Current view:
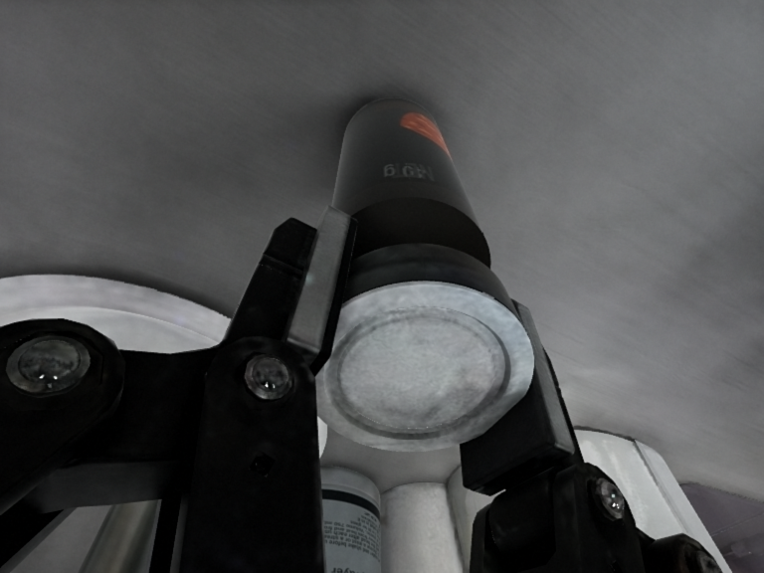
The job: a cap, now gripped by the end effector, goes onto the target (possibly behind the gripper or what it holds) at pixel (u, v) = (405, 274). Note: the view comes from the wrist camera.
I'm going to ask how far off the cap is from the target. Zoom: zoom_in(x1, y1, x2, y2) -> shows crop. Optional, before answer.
zoom_in(280, 120, 580, 420)
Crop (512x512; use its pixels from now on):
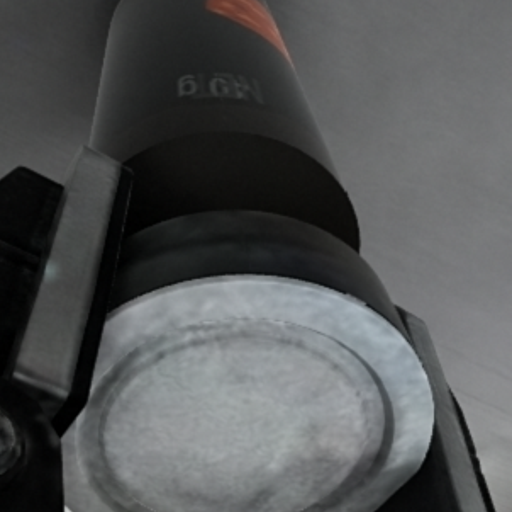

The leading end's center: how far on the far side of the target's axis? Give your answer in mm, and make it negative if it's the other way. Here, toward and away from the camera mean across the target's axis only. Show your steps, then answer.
Leading end at x=224, y=363, target at x=215, y=264
Gap along the axis ≈ 19.6 mm
Pushed straight on, it lands at x=213, y=265
Its miss has a component of 0.8 px to the far side
Scale that way ≈ 5.79 px/mm
Offset = 0.8 / 5.79 = 0.1 mm
Final answer: 0.1

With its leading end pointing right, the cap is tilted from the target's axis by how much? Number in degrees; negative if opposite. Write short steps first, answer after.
Leading end at x=224, y=363
10 mm back along its center line: x=231, y=425
If it were straight, that would be at x=231, y=430
The difference has a component of 0.7 px right
At about 9.5 px/mm, that's 0.7 / 9.5 = 0.1 mm
Its tail end leans asin(0.1 / 10) = 1° that way, so its leading end points left
Final answer: -1
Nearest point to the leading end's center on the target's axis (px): x=225, y=362
